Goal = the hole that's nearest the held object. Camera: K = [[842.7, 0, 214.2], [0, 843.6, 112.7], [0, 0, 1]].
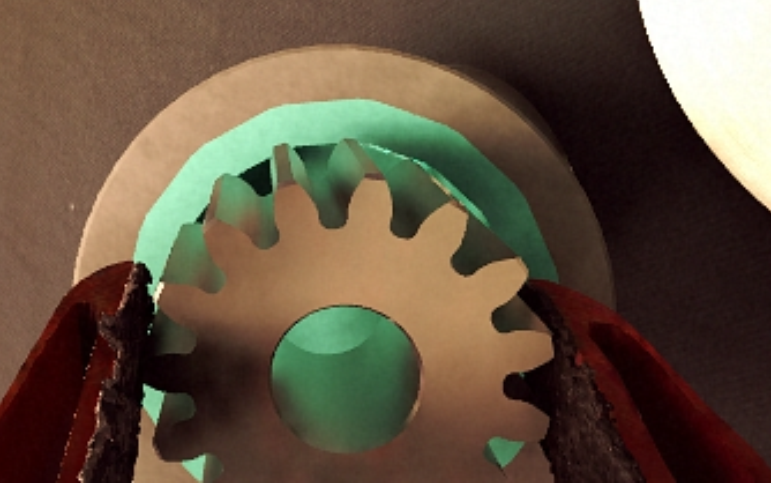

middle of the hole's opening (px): [339, 316]
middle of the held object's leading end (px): [326, 297]
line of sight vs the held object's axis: 19°
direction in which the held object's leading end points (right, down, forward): [0.05, -0.11, 0.99]
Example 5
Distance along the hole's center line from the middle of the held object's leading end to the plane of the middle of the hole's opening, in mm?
Unclear from nearly end-on: about 2 to 15 mm. A look from the side would help.
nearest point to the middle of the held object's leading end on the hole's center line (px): [344, 327]
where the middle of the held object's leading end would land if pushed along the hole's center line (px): [322, 288]
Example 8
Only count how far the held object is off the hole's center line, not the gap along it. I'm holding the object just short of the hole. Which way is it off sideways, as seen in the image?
Left.
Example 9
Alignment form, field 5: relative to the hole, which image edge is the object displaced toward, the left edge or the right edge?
Left edge
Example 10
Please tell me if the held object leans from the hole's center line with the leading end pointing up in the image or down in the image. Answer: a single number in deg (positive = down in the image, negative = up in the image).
-8
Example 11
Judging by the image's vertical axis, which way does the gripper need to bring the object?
Down
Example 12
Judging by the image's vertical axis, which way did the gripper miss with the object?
Up
